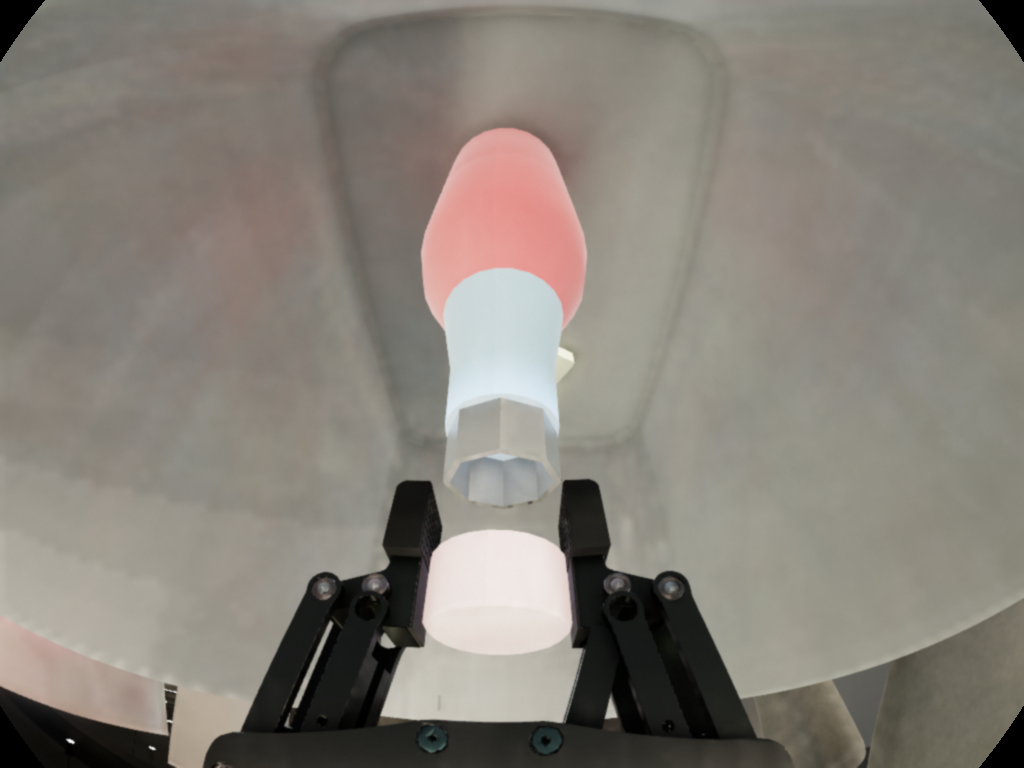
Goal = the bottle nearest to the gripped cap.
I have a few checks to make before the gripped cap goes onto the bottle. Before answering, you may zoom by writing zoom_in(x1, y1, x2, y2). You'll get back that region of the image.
zoom_in(370, 430, 660, 720)
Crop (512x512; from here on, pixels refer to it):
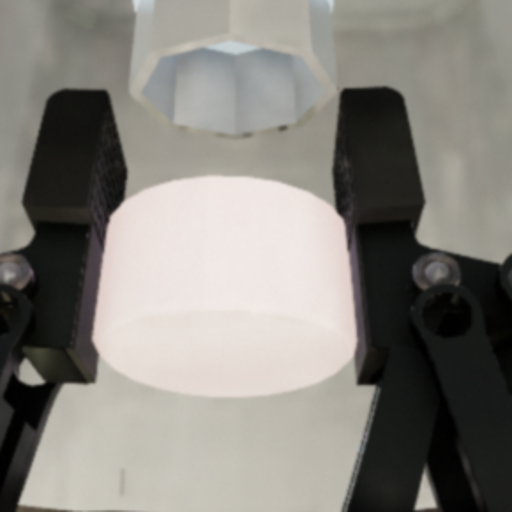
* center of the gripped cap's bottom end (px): (226, 243)
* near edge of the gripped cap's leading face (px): (227, 175)
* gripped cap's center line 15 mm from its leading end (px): (225, 352)
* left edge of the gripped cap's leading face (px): (107, 239)
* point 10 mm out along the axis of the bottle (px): (232, 169)
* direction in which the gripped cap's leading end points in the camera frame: [0.00, -0.56, 0.83]
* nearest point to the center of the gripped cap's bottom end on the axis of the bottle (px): (232, 201)
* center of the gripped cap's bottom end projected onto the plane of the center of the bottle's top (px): (227, 146)
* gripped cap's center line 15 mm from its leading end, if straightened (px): (226, 359)
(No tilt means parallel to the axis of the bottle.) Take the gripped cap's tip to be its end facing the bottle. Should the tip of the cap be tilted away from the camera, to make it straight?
No
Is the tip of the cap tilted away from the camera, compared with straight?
Yes
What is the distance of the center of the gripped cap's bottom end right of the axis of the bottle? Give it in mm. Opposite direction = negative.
-1
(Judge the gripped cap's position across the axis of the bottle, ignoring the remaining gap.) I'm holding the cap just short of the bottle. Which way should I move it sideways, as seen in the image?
Right.
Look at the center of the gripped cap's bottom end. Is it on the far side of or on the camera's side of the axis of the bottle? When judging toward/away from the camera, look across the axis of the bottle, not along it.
far side
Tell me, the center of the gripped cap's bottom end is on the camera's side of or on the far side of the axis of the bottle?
far side
